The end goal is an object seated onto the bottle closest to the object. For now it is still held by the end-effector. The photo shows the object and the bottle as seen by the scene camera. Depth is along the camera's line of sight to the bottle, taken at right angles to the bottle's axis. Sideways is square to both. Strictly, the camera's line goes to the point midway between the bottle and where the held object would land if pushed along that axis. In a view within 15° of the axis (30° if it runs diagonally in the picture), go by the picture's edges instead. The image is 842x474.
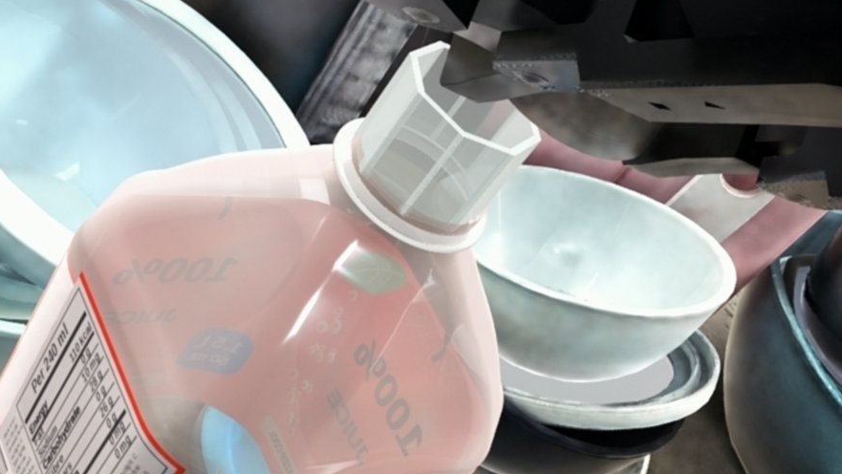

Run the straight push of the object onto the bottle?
No. Tilt the object's tail end 4 degrees to the right, pivoting on its leading end. Shift the object 12.2 mm to the left and 8.1 mm nearer to the camera. Then push it straight on.
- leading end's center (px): [568, 95]
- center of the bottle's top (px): [476, 96]
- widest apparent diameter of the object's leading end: 187 px
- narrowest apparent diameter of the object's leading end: 86 px
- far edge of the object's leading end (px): [592, 62]
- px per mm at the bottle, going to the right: 5.9
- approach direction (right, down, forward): [-0.50, 0.58, 0.64]
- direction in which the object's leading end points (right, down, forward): [-0.43, 0.62, 0.66]
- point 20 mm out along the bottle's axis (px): [545, 6]
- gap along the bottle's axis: 7.0 mm
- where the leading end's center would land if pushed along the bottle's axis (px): [544, 123]
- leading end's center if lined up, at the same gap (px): [499, 66]
